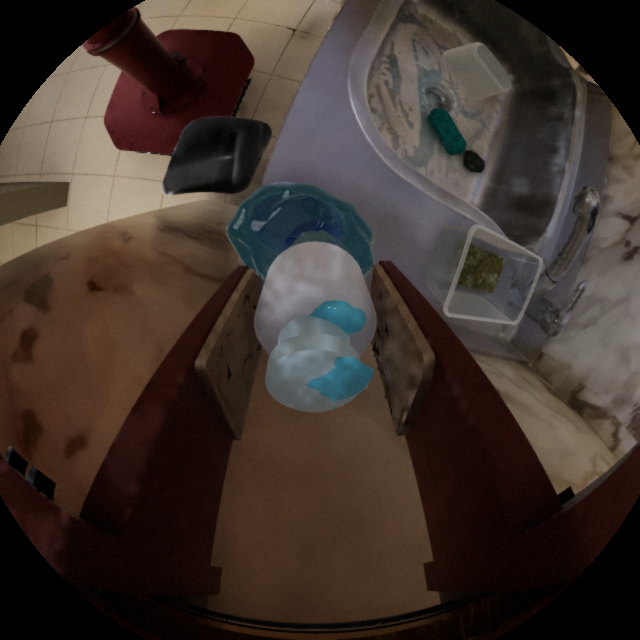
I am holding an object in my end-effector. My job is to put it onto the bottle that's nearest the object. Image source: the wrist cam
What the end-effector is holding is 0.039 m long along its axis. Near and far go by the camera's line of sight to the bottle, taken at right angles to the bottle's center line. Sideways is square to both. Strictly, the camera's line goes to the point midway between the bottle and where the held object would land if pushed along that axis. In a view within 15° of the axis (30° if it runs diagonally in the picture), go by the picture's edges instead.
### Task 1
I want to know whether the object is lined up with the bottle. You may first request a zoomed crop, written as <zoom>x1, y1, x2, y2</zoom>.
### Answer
<zoom>220, 150, 470, 400</zoom>
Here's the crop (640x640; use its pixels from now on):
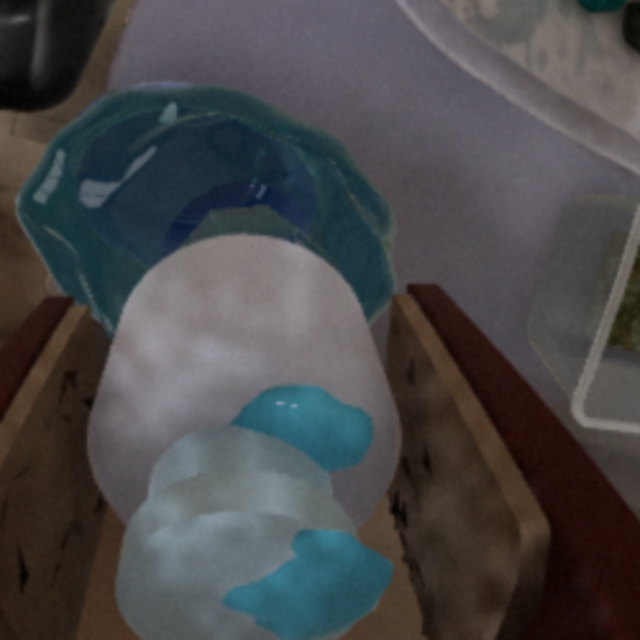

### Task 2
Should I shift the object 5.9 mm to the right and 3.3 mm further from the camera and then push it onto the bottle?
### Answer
Not yet. Tilt the object's rear end 12° to the right, pivoting on its leading end. Then make that move, and guide it straight on.
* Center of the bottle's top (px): [267, 308]
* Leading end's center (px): [242, 354]
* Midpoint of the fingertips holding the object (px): [243, 386]
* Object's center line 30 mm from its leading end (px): [245, 531]
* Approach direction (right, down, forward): [-0.19, -0.49, 0.85]
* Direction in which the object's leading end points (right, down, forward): [-0.03, -0.60, 0.80]
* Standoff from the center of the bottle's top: 17.6 mm
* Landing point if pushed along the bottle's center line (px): [221, 309]
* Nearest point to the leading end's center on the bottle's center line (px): [296, 352]
